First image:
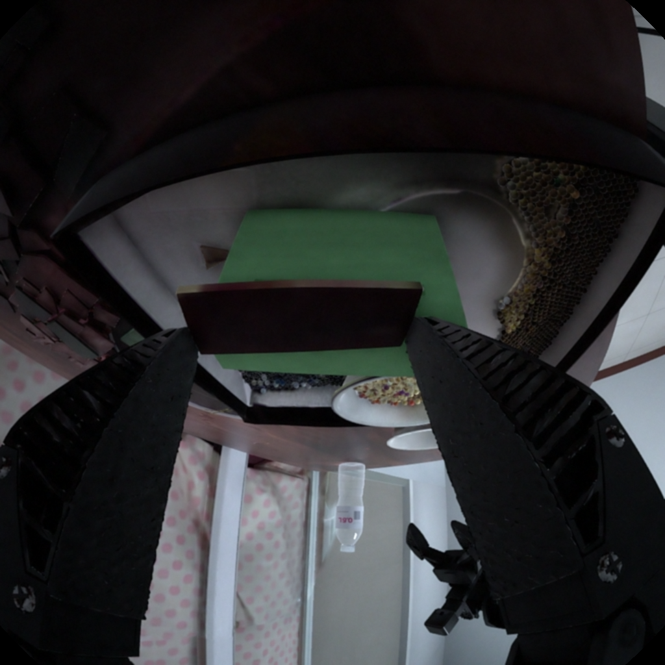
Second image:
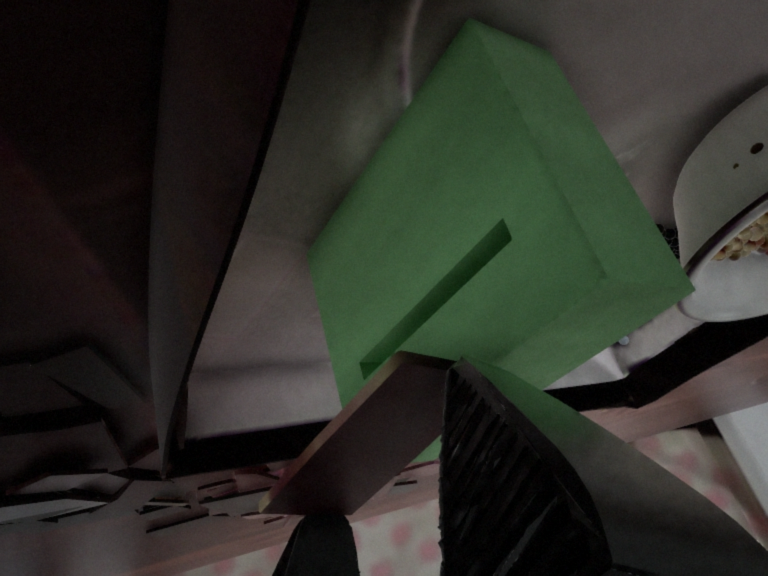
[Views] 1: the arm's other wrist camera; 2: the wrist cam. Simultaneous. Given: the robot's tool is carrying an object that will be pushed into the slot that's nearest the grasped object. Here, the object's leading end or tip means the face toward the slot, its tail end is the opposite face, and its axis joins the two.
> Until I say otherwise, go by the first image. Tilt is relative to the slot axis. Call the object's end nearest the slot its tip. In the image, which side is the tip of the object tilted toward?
Left

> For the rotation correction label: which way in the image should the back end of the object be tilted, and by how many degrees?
Left, 4°

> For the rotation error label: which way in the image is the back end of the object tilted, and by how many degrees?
Right, 4°

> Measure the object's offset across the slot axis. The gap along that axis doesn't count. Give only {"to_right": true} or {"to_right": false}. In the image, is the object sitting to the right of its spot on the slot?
{"to_right": false}

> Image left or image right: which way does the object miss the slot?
Image left

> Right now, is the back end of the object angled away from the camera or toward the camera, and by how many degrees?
Away from the camera, 7 degrees

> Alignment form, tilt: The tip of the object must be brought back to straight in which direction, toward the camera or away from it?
The tip must be brought back 7° away from the camera.

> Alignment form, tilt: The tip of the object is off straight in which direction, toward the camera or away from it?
The tip is off straight by 7° toward the camera.

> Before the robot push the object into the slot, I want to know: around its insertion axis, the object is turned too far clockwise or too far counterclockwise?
Too far counterclockwise

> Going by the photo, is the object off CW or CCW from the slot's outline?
It's off 7° CCW.

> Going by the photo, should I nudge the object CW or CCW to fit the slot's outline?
Nudge it 7° CW.

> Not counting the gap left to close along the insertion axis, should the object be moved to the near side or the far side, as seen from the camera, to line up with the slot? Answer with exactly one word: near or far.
far
